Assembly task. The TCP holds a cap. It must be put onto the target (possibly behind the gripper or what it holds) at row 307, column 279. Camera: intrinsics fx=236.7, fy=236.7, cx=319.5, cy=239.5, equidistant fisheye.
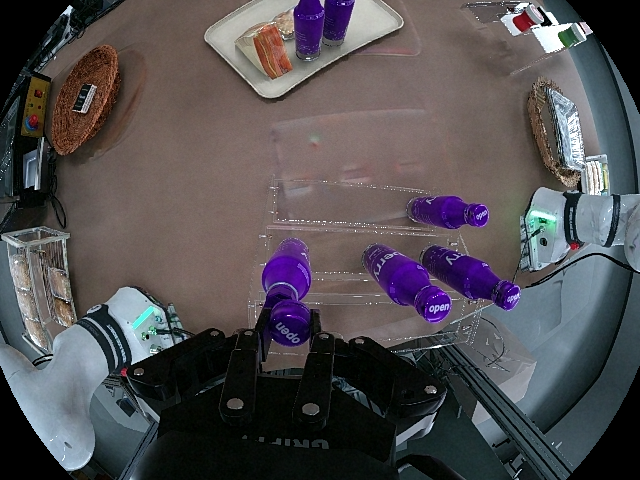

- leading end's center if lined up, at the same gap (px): [278, 311]
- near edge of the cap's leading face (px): [294, 299]
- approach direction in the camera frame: [-0.06, -0.15, 0.99]
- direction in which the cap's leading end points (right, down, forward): [-0.03, -0.29, 0.96]
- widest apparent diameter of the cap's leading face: 41 px
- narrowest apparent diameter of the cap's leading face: 33 px
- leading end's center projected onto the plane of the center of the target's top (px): [291, 312]
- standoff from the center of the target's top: 0.8 cm

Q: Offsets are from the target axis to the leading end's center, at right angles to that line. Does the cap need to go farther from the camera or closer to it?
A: Closer to the camera, by 2 mm.

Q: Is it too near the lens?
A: No
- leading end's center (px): [291, 316]

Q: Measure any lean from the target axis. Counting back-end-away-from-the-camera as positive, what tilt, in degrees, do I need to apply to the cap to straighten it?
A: -8 degrees

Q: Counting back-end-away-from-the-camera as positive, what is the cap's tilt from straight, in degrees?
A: 8 degrees
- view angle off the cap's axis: 36°
